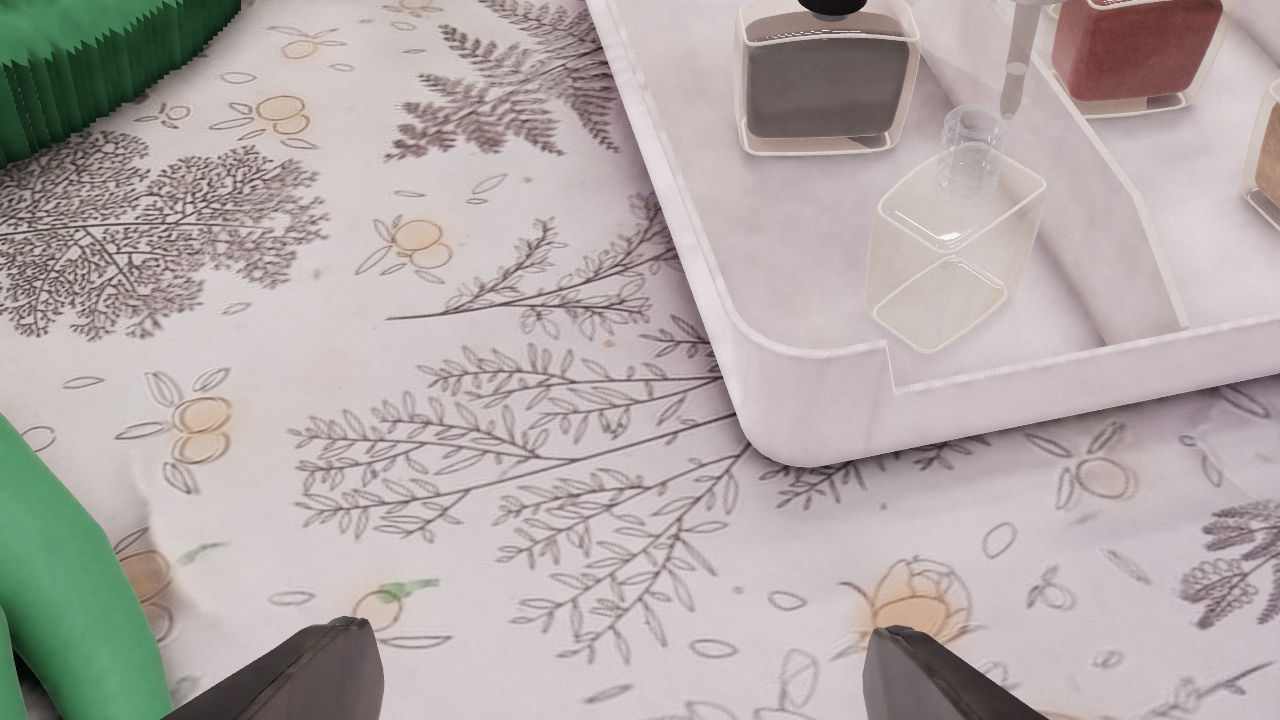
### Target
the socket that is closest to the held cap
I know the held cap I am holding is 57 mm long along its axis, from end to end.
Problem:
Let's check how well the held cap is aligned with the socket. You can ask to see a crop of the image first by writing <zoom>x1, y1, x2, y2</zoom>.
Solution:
<zoom>910, 0, 1130, 220</zoom>
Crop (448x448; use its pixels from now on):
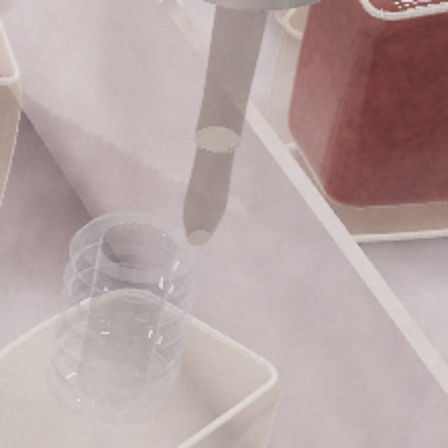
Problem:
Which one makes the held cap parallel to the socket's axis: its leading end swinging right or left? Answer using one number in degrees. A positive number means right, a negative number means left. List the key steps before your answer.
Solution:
Leading end at (199, 238)
20 mm back along its center line: (237, 34)
If it were straight, that would be at (245, 35)
The difference has a component of 7.5 px left
At about 12.96 px/mm, that's 7.5 / 12.96 = 0.6 mm
Its upper end leans asin(0.6 / 20) = 2° that way, so its leading end points right
Final answer: -2
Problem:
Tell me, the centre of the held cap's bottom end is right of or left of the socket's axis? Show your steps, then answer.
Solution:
Leading end at (199, 238), socket at (138, 246)
Gap along the axis ≈ 2.8 mm
Pushed straight in, it lands at (193, 264)
Its miss has a component of 56.9 px right
Scale that way ≈ 11.92 px/mm
Offset = 56.9 / 11.92 = 4.8 mm
Final answer: right
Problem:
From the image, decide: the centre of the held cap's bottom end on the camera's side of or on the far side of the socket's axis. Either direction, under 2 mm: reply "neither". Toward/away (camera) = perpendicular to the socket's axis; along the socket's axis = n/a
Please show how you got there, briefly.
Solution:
Leading end at (199, 238), socket at (138, 246)
Gap along the axis ≈ 2.8 mm
Pushed straight in, it lands at (193, 264)
Its miss has a component of 8.6 px towards the camera
Scale that way ≈ 7.17 px/mm
Offset = 8.6 / 7.17 = 1.2 mm
Final answer: neither
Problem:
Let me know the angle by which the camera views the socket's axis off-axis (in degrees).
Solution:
53°
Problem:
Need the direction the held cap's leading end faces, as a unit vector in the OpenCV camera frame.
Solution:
[0.05, 0.67, 0.74]
